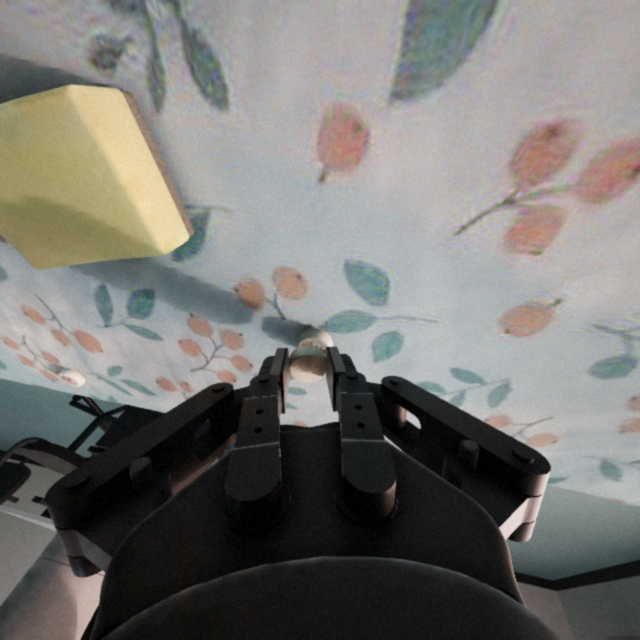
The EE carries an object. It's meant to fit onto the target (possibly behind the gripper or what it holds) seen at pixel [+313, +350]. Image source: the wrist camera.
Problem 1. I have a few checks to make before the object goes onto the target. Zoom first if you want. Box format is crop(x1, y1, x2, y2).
crop(240, 300, 340, 400)
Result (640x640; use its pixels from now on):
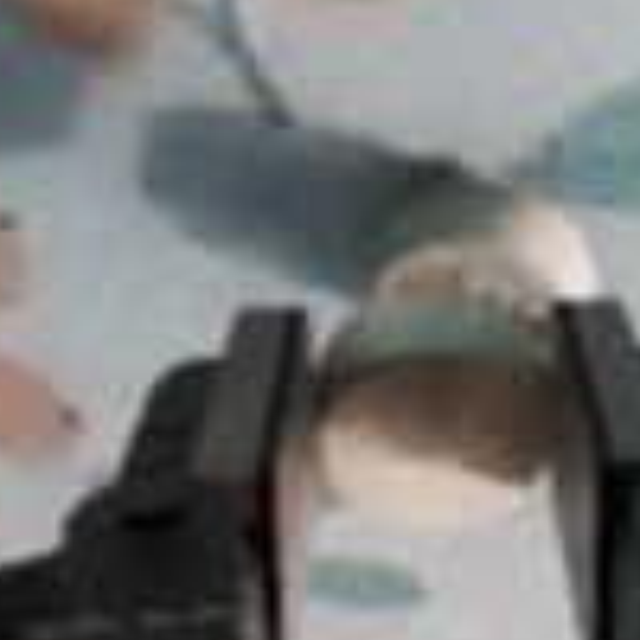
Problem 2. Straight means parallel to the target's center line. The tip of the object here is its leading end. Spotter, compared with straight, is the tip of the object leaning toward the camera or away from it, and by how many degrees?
Away from the camera, 11°
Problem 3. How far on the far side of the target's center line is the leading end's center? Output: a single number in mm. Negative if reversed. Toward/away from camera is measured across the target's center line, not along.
-1.3
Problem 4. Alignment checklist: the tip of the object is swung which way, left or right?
left
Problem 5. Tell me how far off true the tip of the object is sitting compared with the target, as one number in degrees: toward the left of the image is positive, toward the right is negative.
12°
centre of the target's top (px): (469, 320)
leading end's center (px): (431, 378)
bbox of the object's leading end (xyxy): [313, 283, 547, 465]
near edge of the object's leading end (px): (454, 284)
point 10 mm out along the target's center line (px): (449, 389)
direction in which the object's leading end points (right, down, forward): [-0.06, -0.52, 0.85]
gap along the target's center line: 10.3 mm
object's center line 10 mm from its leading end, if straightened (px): (408, 453)
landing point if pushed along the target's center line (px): (453, 307)
